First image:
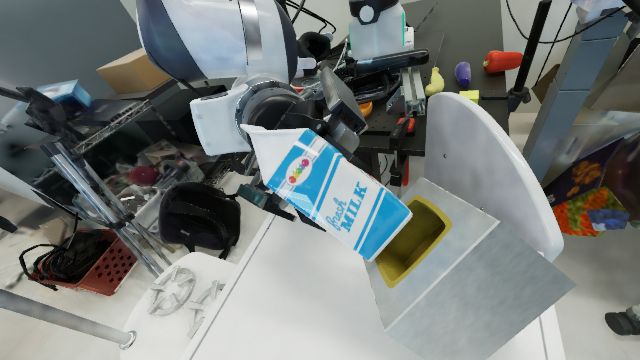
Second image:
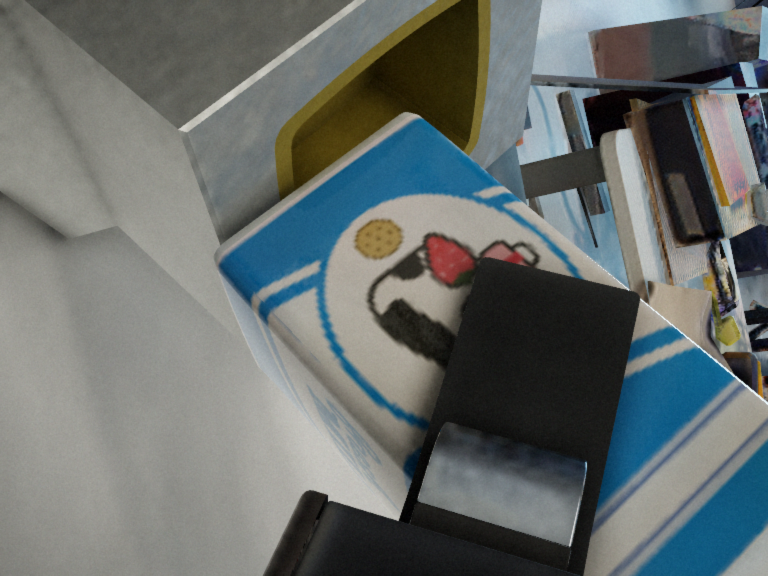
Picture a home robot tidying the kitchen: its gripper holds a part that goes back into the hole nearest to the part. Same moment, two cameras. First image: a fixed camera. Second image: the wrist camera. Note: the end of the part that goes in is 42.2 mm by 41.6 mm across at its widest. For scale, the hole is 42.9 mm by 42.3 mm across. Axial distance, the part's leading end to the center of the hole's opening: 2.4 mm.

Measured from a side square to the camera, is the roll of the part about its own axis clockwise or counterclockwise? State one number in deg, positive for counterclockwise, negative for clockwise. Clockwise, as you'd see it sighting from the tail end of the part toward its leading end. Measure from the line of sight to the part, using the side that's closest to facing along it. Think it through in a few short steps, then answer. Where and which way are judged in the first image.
Across its leading end, its midline runs from [366, 248] to [404, 205]
Square to the camera, that would run from [367, 250] to [403, 204]
So it's rolled about 10° clockwise
Answer: -10
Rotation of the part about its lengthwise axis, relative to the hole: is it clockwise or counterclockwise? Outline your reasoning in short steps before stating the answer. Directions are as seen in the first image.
Across its leading end, its midline runs from [366, 248] to [404, 205]
Matched to the hole, that would run from [366, 248] to [405, 205]
So it's rolled about 2° counterclockwise
Answer: counterclockwise
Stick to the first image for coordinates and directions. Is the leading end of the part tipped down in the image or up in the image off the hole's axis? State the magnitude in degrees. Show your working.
Leading end at [385, 227]
50 mm back along its center line: [324, 181]
If it were straight, that would be at [324, 182]
The difference has a component of 0.8 px up in the image
At about 1.59 px/mm, that's 0.8 / 1.59 = 0.5 mm
Its tail end leans asin(0.5 / 50) = 1° that way, so its leading end points down in the image
Answer: down, 1°
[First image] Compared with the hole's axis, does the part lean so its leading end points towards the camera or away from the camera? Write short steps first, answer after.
If it were straight, the part would be seen about 63° from end-on
It's seen about 67° from end-on
Its tail end leans 67 - 63 = 4° away from the camera, so its leading end points towards the camera
Answer: towards
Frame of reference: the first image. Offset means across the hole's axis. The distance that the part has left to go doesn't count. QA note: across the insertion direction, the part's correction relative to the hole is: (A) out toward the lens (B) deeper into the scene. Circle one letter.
A
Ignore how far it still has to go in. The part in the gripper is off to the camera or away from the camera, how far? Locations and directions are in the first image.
Away from the camera, 19.9 mm.
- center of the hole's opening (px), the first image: [404, 236]
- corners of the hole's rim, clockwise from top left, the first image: [415, 196], [451, 225], [390, 287], [372, 243]
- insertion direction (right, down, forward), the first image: [0.79, 0.59, 0.14]
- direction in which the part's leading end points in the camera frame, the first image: [0.79, 0.60, 0.07]
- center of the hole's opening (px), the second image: [392, 142]
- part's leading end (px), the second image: [325, 240]
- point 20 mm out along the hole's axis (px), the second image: [482, 208]
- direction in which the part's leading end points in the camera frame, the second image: [-0.66, -0.64, 0.40]
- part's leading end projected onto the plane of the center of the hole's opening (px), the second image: [315, 232]
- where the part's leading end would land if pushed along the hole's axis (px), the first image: [388, 229]
